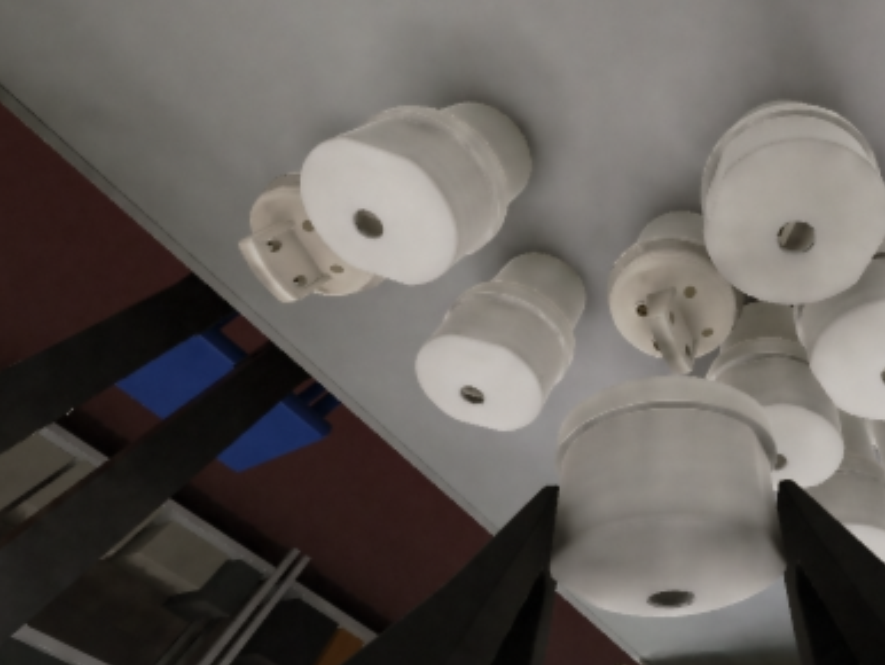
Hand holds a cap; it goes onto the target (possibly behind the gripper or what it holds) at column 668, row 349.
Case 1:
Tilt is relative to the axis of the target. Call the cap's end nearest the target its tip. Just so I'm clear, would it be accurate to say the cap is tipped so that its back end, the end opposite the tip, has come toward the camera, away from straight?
No

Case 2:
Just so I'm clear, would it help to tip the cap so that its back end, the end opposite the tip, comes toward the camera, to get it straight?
Yes

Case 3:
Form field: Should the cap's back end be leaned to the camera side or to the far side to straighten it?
The back end should be leaned 5° to the camera side.

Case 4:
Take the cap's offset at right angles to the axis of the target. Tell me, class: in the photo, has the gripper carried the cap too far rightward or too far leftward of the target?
It has carried it too far rightward.

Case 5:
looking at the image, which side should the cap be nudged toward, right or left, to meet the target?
left

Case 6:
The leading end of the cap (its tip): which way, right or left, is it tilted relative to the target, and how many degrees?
Left, 11°

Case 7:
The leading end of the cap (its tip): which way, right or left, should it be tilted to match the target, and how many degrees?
Right, 11°
